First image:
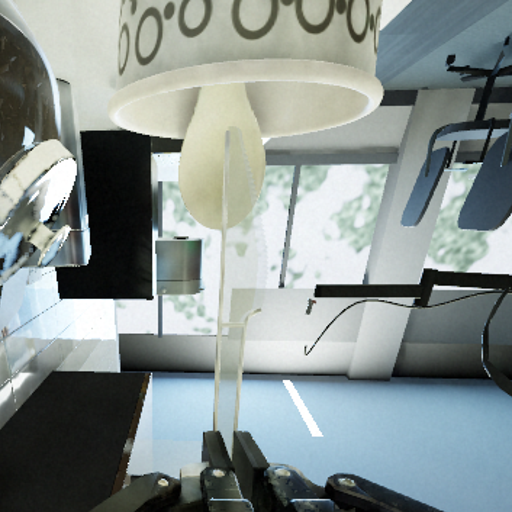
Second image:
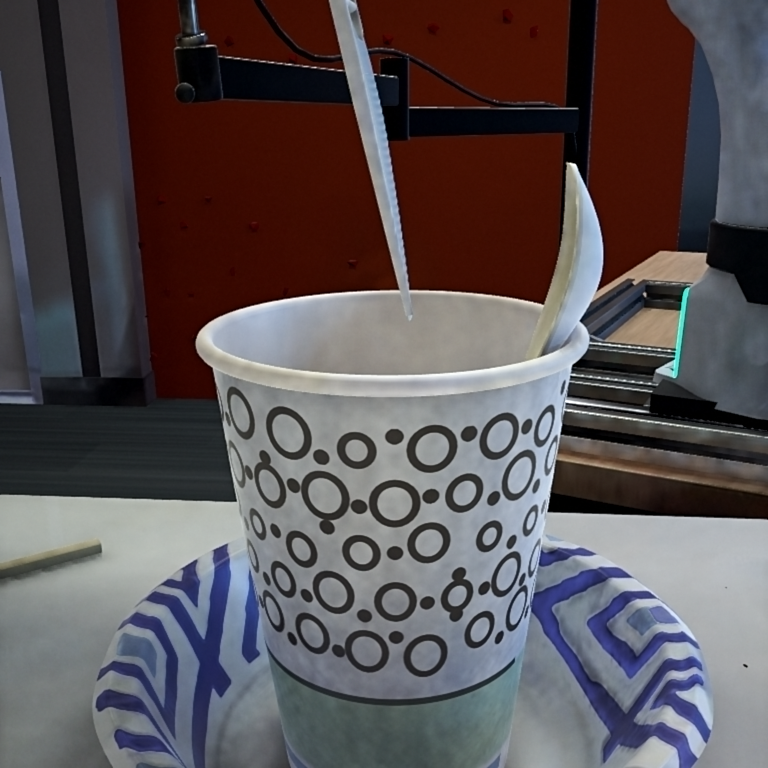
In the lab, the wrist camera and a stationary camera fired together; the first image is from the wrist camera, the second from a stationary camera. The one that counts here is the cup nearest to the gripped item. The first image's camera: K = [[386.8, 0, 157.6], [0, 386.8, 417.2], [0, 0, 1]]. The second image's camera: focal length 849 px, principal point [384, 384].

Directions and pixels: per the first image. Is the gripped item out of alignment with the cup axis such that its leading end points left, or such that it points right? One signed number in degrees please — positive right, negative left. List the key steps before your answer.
Leading end at [235, 126]
50 mm back along its center line: [226, 275]
If it were straight, that would be at [224, 274]
The difference has a component of 2.0 px right
At about 2.51 px/mm, that's 2.0 / 2.51 = 0.8 mm
Its tail end leans asin(0.8 / 50) = 1° that way, so its leading end points left
=> -1
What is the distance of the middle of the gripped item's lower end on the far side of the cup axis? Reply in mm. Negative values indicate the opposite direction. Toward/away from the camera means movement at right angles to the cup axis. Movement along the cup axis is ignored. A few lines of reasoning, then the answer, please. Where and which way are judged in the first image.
The first image: leading end at [235, 126], cup at [236, 117]
The second image: leading end at [410, 319], cup at [390, 325]
Let g be the gap along the axis, d the offset away from the first image's camera, and s the offset to the right in the first image
s ≈ -0.1 mm
In the first image it looks 2.3 mm out along the axis: 0.99 g + 0.17 d = 2.3
In the second image it looks 4.8 mm across the axis (right is positive): 1.0 d + 0.02 s = 4.8
Solving: g = 1.5 mm, d = 4.8 mm
=> 4.8
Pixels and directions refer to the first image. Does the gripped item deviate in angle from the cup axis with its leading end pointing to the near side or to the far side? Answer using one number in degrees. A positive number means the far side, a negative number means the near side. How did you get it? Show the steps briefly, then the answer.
If it were straight, the gripped item would be seen about 81° from end-on
It's seen about 68° from end-on
Its tail end leans 81 - 68 = 13° to the near side, so its leading end points to the far side
=> 13
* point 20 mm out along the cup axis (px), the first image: [231, 185]
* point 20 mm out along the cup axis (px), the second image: [389, 238]
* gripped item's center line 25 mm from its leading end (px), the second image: [386, 211]
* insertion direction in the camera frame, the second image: [0.01, 0.96, 0.29]
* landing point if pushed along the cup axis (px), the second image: [410, 325]
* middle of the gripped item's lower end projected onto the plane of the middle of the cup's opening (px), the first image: [235, 120]
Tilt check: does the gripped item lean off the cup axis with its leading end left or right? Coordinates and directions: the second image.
right
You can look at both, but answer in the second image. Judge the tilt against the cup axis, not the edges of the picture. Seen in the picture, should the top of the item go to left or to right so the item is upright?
right
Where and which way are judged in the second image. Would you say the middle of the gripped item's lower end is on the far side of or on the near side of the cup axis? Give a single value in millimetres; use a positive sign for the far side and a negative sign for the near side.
-0.2
